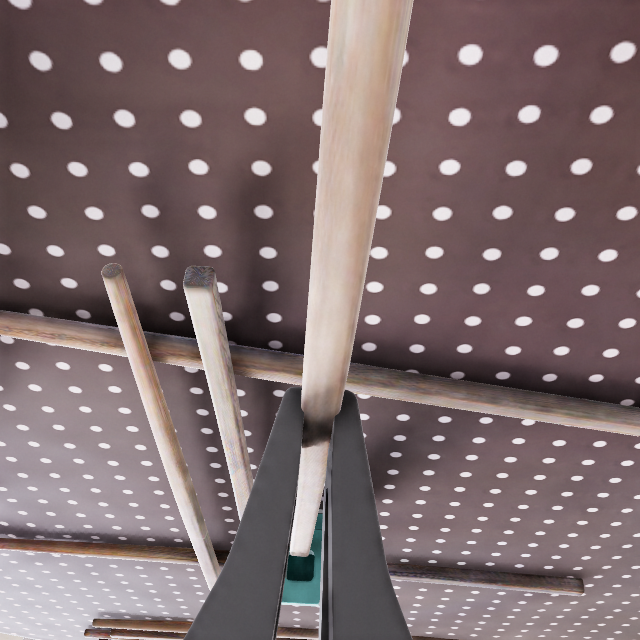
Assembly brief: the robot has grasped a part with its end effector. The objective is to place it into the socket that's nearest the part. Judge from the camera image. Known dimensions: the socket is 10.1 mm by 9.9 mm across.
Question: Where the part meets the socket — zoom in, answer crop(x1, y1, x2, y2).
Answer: crop(240, 470, 370, 600)
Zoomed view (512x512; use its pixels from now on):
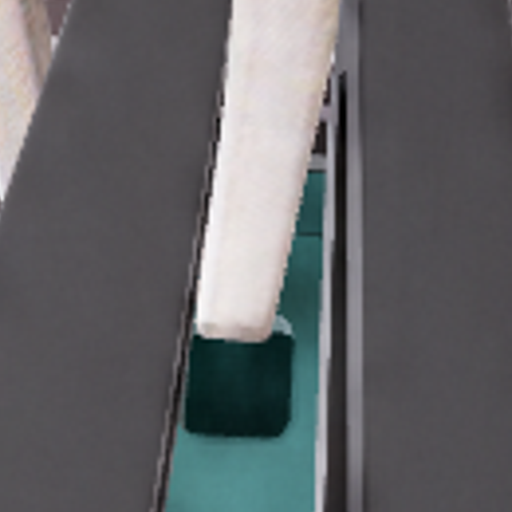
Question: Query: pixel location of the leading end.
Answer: (236, 302)
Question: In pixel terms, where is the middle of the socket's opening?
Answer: (233, 374)
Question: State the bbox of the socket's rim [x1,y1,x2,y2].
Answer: [171, 309, 295, 440]
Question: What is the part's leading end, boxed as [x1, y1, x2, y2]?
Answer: [194, 260, 277, 344]
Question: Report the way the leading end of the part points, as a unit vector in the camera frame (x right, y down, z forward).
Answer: [-0.05, 0.46, 0.88]
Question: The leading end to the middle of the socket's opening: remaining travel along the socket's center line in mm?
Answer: Hard to tell from nearly end-on: probably 0 to 24 mm. A look from the side would settle it.
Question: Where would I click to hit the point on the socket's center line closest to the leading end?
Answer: (233, 372)
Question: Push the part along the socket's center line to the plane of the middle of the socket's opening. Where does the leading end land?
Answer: (236, 304)
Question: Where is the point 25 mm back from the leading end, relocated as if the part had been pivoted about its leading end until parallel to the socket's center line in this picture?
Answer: (223, 269)
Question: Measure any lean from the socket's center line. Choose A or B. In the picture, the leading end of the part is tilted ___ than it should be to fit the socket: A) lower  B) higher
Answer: A
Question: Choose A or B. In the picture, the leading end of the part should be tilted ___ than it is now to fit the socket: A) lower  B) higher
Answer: B
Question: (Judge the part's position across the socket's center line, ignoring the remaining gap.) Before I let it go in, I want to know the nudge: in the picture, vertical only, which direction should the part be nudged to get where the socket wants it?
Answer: Down
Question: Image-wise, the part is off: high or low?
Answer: High
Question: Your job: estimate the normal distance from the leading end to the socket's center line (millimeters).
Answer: 5.7
